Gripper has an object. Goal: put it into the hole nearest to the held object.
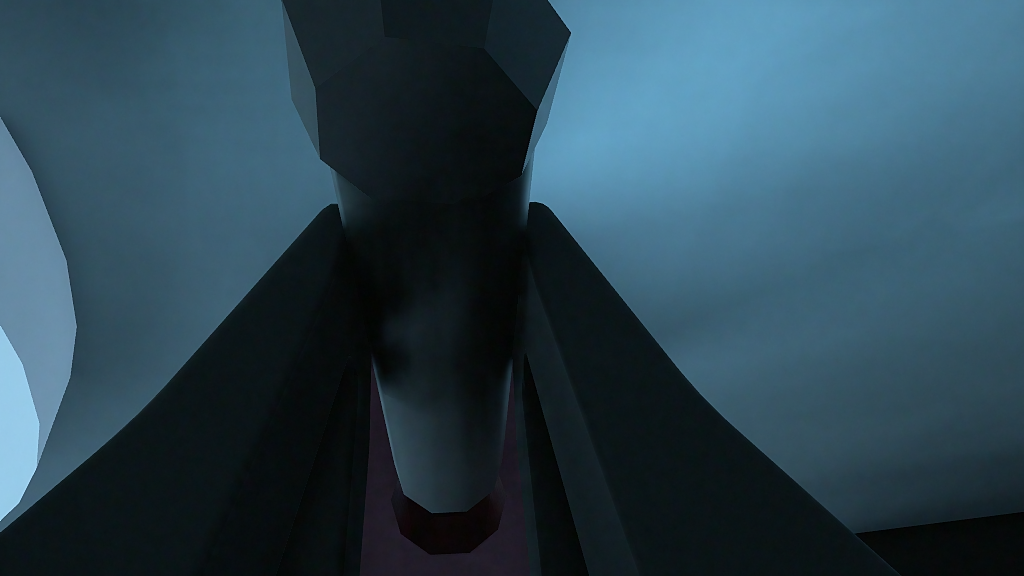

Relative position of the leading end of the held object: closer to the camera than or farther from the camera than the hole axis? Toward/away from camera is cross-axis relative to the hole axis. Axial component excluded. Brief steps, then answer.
Leading end at (448,461), hole at (449,497)
Gap along the axis ≈ 23.8 mm
Pushed straight in, it lands at (448,515)
Its miss has a component of 18.4 px closer to the camera
Scale that way ≈ 5.56 px/mm
Offset = 18.4 / 5.56 = 3.3 mm
Final answer: closer

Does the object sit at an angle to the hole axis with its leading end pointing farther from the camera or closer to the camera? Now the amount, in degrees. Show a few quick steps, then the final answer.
Leading end at (448,461)
50 mm back along its center line: (441,240)
If it were straight, that would be at (448,237)
The difference has a component of 2.7 px closer to the camera
At about 8.35 px/mm, that's 2.7 / 8.35 = 0.3 mm
Its rear end leans asin(0.3 / 50) = 0° that way
Final answer: 0°

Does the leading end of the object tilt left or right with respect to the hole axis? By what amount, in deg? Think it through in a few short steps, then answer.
Leading end at (448,461)
50 mm back along its center line: (441,240)
If it were straight, that would be at (448,237)
The difference has a component of 6.7 px left
At about 11.17 px/mm, that's 6.7 / 11.17 = 0.6 mm
Its rear end leans asin(0.6 / 50) = 1° that way, so its leading end points right
Final answer: 1° right
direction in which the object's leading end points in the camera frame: [-0.06, 0.60, 0.80]
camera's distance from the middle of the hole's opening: 12.8 cm
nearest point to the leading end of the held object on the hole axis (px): (449,440)
